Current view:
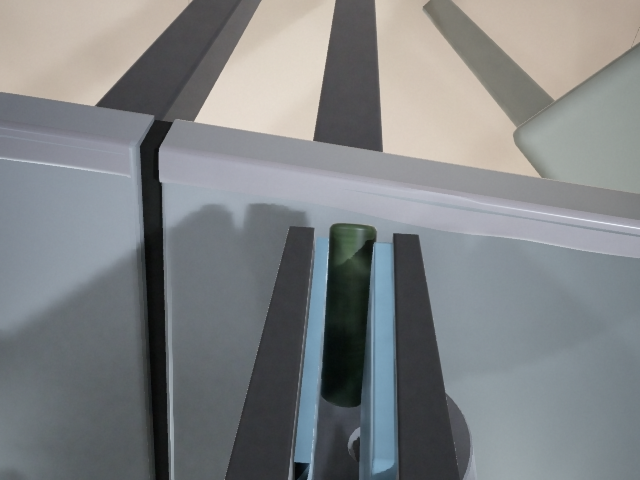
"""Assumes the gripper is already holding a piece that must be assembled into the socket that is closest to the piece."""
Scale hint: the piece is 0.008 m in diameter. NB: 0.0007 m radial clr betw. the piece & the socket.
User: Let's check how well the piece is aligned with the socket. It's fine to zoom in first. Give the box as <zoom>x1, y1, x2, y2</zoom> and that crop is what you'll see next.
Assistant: <zoom>170, 220, 430, 480</zoom>
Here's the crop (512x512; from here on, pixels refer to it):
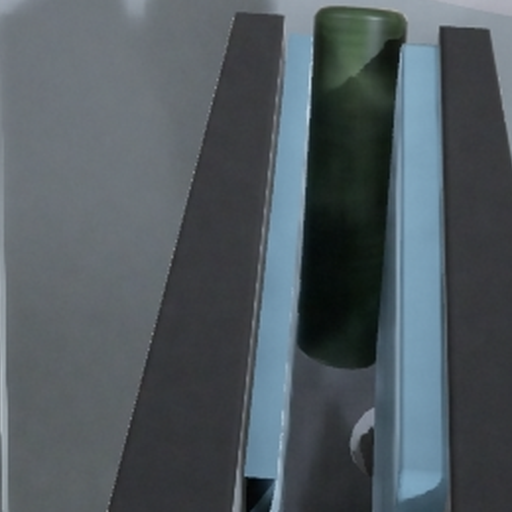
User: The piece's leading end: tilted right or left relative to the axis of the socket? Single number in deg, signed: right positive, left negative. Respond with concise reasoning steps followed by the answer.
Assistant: Leading end at (338, 359)
30 mm back along its center line: (359, 50)
If it were straight, that would be at (264, 109)
The difference has a component of 110.4 px right
At about 12.0 px/mm, that's 110.4 / 12.0 = 9.2 mm
Its tail end leans asin(9.2 / 30) = 18° that way, so its leading end points left
Answer: -18
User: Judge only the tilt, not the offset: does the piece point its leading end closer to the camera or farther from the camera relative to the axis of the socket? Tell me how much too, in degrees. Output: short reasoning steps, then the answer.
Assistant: If it were straight, the piece would be seen about 42° from end-on
It's seen about 60° from end-on
Its tail end leans 60 - 42 = 18° farther from the camera, so its leading end points closer to the camera
Answer: 18° closer
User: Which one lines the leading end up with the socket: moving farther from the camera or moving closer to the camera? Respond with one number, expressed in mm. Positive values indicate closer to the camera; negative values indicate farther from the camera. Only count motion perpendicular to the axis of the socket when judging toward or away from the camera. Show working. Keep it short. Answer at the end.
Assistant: Leading end at (338, 359), socket at (399, 439)
Gap along the axis ≈ 8.9 mm
Pushed straight in, it lands at (356, 419)
Its miss has a component of 30.9 px farther from the camera
Scale that way ≈ 8.57 px/mm
Offset = 30.9 / 8.57 = 3.6 mm
Answer: 3.6
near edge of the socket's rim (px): (411, 481)
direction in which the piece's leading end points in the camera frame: [-0.05, 0.96, 0.26]
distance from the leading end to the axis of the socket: 4.9 mm
